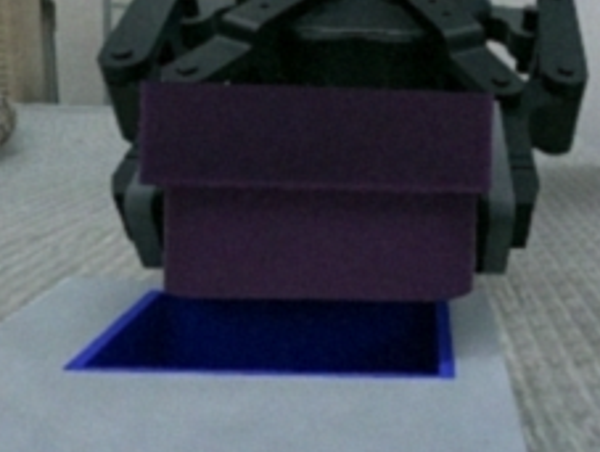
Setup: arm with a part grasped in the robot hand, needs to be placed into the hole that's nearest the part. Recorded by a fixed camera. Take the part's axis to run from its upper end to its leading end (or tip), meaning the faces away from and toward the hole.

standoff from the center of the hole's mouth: 11.5 mm
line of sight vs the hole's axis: 64°
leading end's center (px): (326, 277)

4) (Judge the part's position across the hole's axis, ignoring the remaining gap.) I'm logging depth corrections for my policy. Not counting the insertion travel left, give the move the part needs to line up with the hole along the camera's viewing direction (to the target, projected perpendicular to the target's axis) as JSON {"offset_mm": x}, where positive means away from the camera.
{"offset_mm": 2.0}

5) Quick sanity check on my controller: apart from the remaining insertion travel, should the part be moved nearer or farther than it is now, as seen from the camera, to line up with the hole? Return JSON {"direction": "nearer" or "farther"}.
{"direction": "farther"}
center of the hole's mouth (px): (284, 328)
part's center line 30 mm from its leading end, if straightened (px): (330, 134)
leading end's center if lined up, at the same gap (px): (285, 275)
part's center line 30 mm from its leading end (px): (330, 132)
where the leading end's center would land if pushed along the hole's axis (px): (324, 330)

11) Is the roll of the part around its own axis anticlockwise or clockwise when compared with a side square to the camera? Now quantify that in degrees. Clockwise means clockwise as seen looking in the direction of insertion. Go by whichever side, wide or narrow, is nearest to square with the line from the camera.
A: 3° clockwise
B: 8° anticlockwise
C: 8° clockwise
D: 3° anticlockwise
C

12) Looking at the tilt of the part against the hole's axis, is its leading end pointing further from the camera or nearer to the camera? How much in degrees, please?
nearer, 6°

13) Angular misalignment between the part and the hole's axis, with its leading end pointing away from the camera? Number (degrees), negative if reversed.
-6
